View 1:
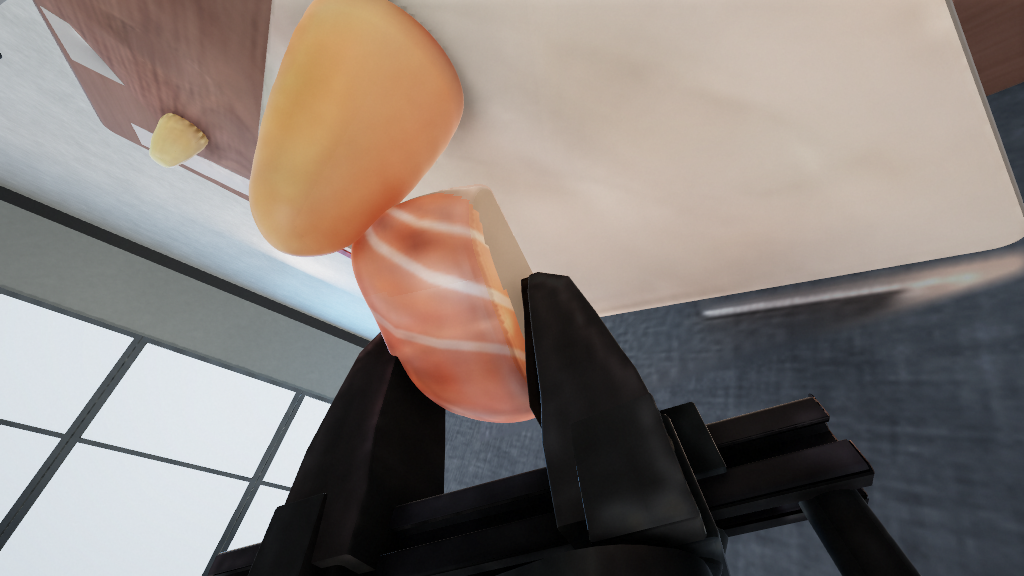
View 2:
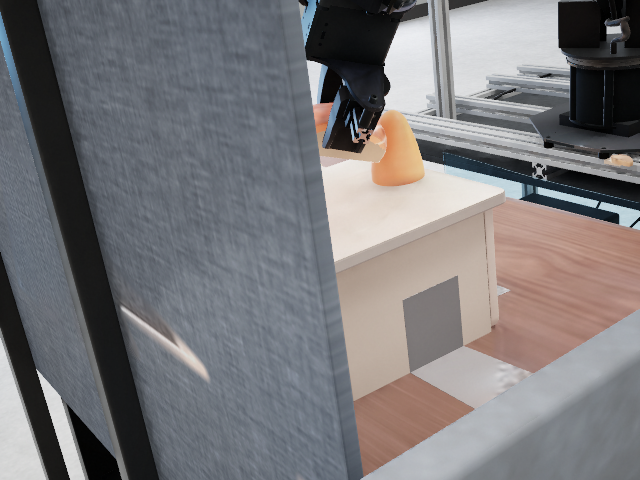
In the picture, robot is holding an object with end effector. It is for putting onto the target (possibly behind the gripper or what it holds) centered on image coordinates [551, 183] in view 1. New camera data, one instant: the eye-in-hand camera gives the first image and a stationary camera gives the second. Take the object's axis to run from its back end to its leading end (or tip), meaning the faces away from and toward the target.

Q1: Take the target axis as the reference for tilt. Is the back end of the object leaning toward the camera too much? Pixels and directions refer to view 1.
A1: Yes
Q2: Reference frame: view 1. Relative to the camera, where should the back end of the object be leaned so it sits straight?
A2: Away from the camera
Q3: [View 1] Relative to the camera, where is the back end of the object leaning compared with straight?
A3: Toward the camera
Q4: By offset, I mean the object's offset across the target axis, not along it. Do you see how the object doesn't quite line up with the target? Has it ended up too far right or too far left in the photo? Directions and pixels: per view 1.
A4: It's ended up too far left.
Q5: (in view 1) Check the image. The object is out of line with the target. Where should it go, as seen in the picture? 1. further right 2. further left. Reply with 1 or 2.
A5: 1
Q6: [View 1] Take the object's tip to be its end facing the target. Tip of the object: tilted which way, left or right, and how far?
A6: 2° to the left
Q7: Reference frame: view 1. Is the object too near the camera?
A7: No
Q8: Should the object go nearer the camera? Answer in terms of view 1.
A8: Yes
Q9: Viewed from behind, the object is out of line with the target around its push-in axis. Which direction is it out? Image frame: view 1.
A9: Clockwise
